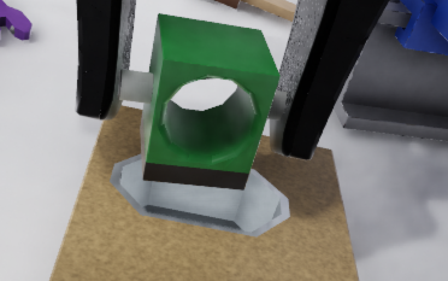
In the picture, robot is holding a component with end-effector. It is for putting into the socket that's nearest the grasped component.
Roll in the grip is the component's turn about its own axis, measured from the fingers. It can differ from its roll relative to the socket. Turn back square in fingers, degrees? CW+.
+9.0°

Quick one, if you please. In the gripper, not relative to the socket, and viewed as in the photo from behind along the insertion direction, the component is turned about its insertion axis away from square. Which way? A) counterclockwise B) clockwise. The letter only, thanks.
A

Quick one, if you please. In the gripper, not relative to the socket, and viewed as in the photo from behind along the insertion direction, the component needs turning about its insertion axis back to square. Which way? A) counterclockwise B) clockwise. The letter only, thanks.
B

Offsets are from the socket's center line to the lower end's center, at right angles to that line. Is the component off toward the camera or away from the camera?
away from the camera

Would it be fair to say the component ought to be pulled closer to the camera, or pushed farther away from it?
pulled

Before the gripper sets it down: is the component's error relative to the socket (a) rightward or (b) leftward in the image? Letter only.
b
